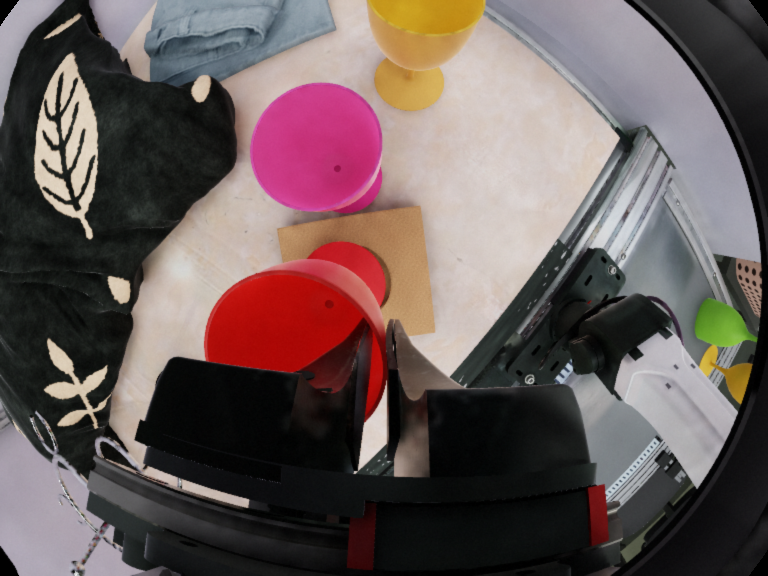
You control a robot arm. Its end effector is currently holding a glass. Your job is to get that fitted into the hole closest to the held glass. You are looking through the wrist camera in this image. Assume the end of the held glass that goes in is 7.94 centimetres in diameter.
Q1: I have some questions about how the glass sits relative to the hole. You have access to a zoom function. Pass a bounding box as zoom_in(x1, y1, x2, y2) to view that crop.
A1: zoom_in(220, 230, 450, 460)
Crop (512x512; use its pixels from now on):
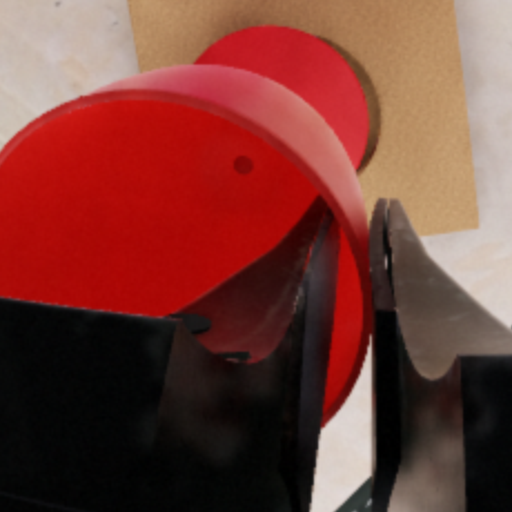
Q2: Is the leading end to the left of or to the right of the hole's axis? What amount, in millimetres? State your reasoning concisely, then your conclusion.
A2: Leading end at x=270, y=123, hole at x=292, y=120
Gap along the axis ≈ 41.1 mm
Pushed straight in, it lands at x=282, y=104
Its miss has a component of 10.2 px left
Scale that way ≈ 2.14 px/mm
Offset = 10.2 / 2.14 = 4.8 mm
Answer: 4.8 mm left
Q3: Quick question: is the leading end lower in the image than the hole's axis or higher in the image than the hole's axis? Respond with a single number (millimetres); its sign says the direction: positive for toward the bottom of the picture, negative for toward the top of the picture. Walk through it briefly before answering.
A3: Leading end at x=270, y=123, hole at x=292, y=120
Gap along the axis ≈ 41.1 mm
Pushed straight in, it lands at x=282, y=104
Its miss has a component of 15.4 px toward the top of the picture
Scale that way ≈ 2.12 px/mm
Offset = 15.4 / 2.12 = 7.3 mm
Answer: -7.3
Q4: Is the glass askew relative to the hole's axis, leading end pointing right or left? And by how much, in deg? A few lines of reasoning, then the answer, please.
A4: Leading end at x=270, y=123
50 mm back along its center line: x=250, y=153
If it were straight, that would be at x=251, y=153
The difference has a component of 1.4 px left
At about 2.9 px/mm, that's 1.4 / 2.9 = 0.5 mm
Its rear end leans asin(0.5 / 50) = 1° that way, so its leading end points right
Answer: 1° right
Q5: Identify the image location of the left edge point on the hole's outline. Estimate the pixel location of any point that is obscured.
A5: x=206, y=120
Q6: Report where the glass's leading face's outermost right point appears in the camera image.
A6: x=368, y=123
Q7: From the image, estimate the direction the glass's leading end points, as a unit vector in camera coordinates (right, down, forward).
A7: [0.01, -0.22, 0.98]
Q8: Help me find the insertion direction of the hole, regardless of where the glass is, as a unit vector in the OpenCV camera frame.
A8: [0.00, -0.22, 0.98]
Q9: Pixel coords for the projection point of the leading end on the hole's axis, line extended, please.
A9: x=282, y=140
